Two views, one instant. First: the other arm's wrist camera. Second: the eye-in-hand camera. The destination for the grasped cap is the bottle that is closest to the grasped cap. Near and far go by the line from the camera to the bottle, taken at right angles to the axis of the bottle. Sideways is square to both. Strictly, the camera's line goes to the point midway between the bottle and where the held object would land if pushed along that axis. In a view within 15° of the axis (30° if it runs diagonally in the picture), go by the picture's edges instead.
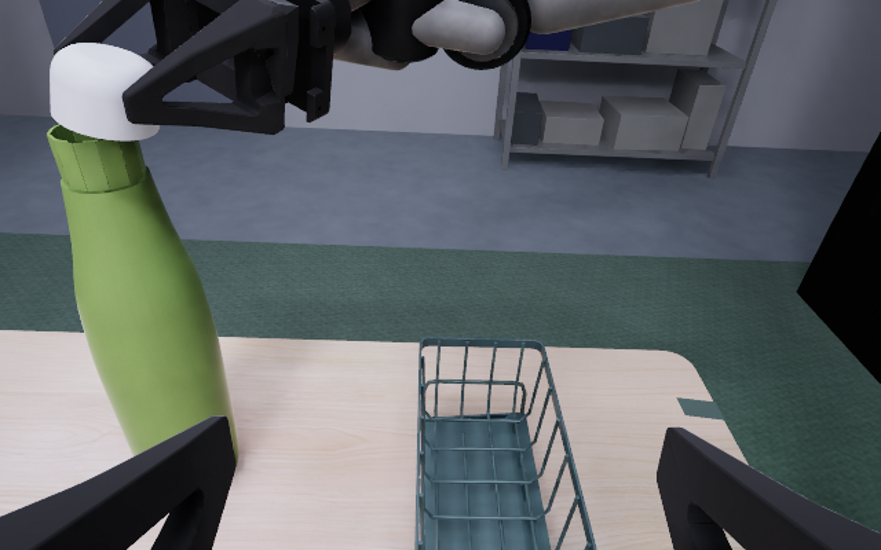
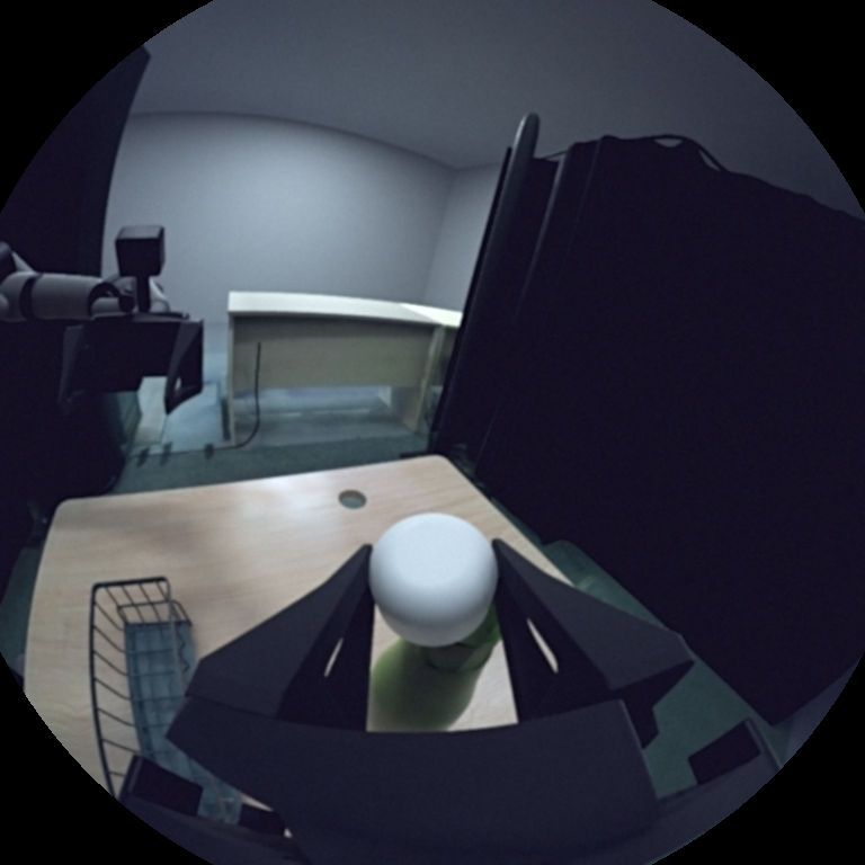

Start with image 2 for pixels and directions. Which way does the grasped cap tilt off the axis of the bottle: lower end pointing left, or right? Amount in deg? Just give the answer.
8 degrees right
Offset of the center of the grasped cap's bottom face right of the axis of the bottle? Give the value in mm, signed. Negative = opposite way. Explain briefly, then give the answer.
Lower end at (433, 593), bottle at (469, 608)
Gap along the axis ≈ 8.4 mm
Pushed straight on, it lands at (428, 604)
Its miss has a component of 38.4 px left
Scale that way ≈ 2.46 px/mm
Offset = 38.4 / 2.46 = 15.6 mm
So: -15.6
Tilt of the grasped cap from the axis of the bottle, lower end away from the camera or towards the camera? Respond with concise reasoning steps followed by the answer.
Lower end at (433, 593)
30 mm back along its center line: (433, 553)
If it were straight, that would be at (455, 542)
The difference has a component of 17.3 px towards the camera
At about 2.26 px/mm, that's 17.3 / 2.26 = 7.7 mm
Its top leans asin(7.7 / 30) = 15° that way, so its lower end points away from the camera
So: away
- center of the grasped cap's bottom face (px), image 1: (107, 119)
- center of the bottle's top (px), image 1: (91, 128)
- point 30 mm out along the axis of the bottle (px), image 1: (71, 64)
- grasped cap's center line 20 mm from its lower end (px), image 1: (108, 77)
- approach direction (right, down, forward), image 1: [-0.05, 0.83, 0.56]
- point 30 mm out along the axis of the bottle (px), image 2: (495, 564)
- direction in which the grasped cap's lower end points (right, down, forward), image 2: [0.00, 0.79, 0.62]
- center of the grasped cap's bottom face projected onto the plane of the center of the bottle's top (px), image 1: (112, 136)
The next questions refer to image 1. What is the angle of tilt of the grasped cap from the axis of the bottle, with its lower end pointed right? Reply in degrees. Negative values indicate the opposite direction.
-15
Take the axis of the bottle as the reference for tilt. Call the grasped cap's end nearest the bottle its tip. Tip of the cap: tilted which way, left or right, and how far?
15° to the left
